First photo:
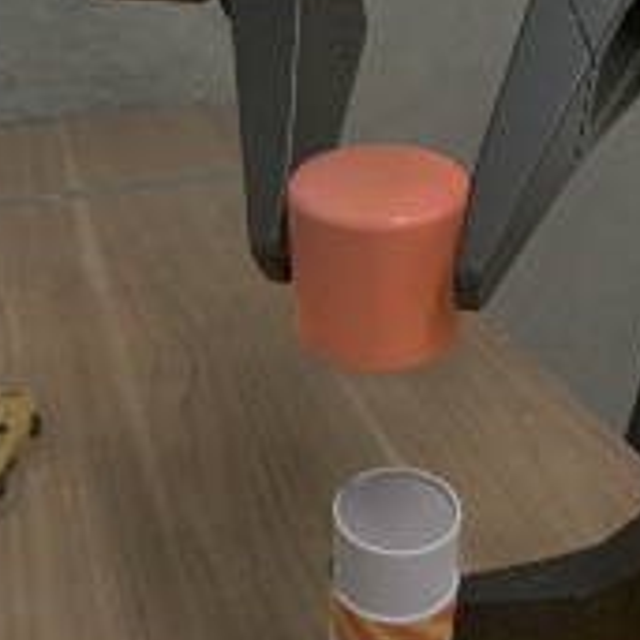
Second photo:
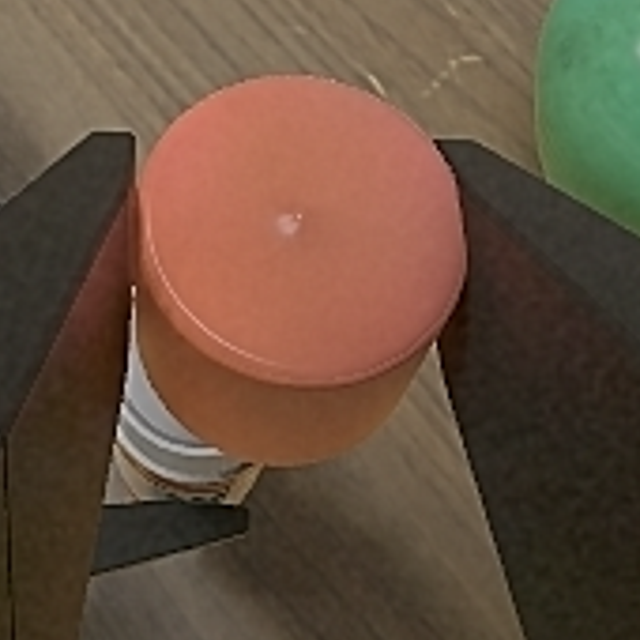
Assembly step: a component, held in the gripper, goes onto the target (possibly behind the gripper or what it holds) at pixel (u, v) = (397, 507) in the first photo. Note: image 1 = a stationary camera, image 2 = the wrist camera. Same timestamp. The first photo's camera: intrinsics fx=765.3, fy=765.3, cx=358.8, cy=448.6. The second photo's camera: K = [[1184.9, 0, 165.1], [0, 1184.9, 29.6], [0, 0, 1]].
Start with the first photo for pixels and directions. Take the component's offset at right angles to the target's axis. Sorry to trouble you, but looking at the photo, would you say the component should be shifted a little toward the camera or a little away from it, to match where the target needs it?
toward
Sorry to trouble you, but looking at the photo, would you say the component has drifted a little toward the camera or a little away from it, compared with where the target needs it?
away
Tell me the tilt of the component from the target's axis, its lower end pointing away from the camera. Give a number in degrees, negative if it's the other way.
6
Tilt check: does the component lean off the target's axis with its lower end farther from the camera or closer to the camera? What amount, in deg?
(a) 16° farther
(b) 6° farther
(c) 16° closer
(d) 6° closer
b
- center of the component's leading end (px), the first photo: (378, 321)
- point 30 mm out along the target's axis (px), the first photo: (404, 375)
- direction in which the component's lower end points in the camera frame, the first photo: [0.02, 0.72, 0.69]
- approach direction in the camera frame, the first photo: [-0.01, 0.79, 0.62]
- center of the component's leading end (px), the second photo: (275, 319)
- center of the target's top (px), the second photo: (201, 354)
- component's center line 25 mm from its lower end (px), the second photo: (302, 213)
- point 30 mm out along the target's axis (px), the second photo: (211, 292)
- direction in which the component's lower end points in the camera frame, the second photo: [-0.01, 0.54, 0.84]
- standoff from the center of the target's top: 36.9 mm
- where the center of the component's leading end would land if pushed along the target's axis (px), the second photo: (249, 390)
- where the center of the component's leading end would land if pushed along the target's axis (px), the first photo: (373, 487)
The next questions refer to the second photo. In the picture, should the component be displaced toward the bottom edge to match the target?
No
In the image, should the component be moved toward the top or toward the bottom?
Top
